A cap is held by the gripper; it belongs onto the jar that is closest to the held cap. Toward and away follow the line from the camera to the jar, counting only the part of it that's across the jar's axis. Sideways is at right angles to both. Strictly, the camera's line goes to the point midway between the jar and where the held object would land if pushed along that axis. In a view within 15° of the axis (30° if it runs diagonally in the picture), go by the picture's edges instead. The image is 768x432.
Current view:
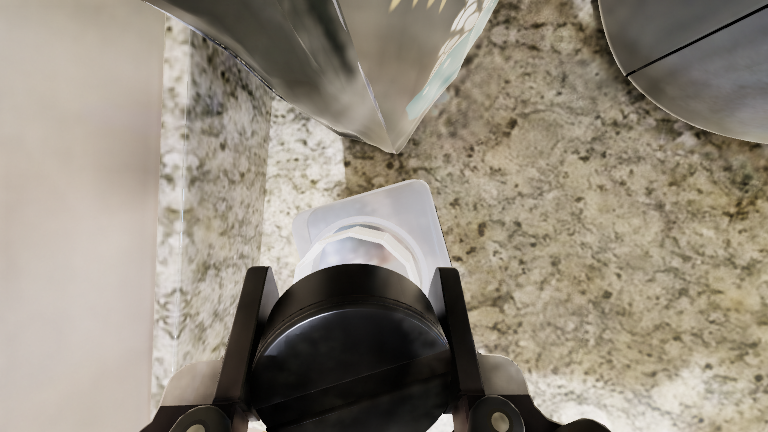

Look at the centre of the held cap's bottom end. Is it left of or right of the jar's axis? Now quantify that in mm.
right, 6.4 mm
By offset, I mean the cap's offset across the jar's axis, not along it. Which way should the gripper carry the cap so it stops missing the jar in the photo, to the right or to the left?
It should carry it to the left.
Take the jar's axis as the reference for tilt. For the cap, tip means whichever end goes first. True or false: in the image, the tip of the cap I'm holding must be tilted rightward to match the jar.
True
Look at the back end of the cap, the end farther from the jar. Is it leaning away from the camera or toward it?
Away
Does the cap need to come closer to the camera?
Yes.
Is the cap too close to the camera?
No.
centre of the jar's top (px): (353, 297)
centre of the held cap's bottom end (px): (353, 337)
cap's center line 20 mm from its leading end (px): (355, 391)
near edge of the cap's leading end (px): (394, 269)
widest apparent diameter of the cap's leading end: 172 px
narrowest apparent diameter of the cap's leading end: 138 px
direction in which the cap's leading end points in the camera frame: [-0.11, -0.35, 0.93]
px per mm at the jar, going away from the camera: 2.7
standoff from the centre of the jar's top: 16.4 mm
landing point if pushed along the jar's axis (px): (363, 316)
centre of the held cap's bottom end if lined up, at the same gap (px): (341, 315)
